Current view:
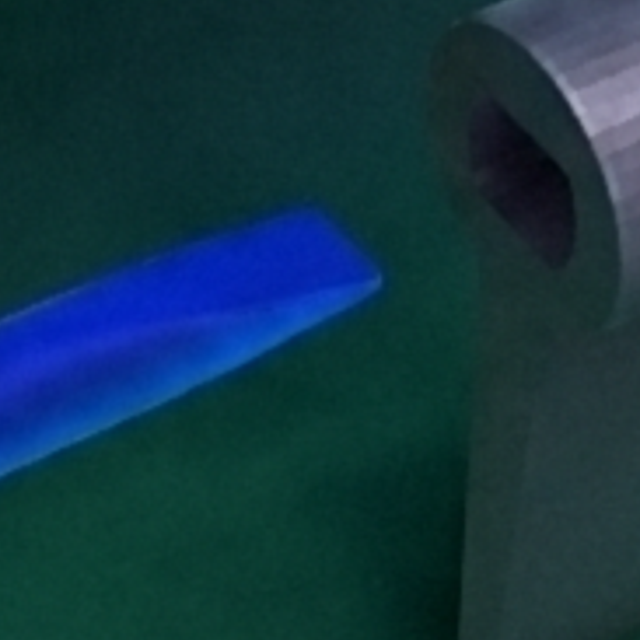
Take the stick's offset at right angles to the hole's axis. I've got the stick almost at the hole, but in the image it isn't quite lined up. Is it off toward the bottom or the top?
top
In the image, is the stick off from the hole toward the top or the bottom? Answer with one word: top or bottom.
top
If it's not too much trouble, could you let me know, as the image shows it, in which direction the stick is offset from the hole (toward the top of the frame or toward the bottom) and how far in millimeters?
Toward the top of the frame, 0.7 mm
